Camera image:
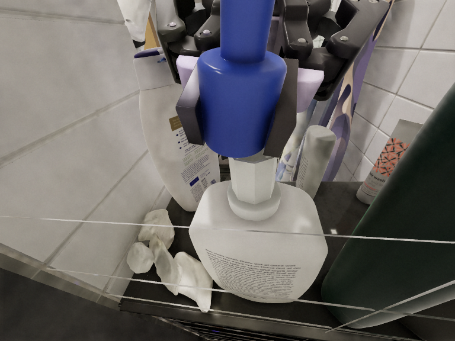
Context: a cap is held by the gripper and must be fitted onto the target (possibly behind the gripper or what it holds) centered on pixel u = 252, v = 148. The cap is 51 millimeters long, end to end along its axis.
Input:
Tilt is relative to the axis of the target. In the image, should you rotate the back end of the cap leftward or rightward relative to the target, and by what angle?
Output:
Leftward, 9°
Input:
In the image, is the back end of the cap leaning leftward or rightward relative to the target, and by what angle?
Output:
Rightward, 9°
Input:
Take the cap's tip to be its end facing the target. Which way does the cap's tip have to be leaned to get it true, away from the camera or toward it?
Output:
Toward
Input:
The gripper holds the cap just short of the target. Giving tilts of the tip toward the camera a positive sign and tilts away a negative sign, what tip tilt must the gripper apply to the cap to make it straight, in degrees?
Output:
+11°
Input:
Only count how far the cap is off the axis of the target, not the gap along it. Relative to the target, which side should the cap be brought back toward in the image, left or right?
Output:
Right
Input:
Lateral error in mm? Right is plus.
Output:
-8.0 mm
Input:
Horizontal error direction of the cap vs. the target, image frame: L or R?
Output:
L
